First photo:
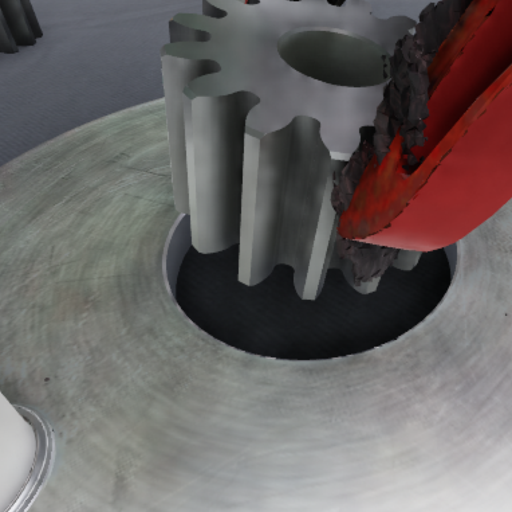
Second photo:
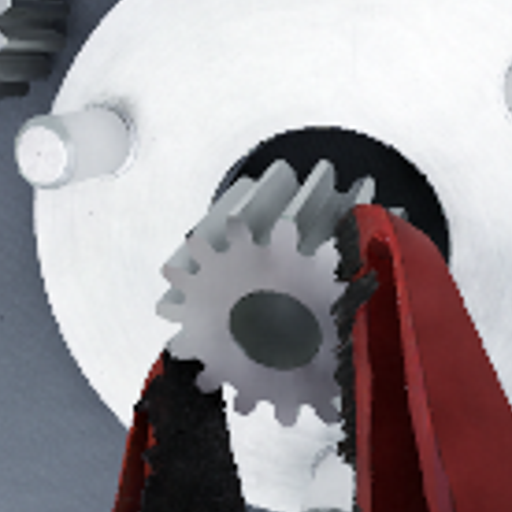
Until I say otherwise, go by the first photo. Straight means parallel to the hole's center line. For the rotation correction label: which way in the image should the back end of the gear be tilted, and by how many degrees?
Left, 9°
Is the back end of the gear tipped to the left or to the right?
right
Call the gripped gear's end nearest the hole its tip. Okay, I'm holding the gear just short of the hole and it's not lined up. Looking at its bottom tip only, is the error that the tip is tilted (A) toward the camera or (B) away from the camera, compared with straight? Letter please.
B
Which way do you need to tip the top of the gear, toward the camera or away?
away
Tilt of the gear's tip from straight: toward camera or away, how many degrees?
Away, 7°
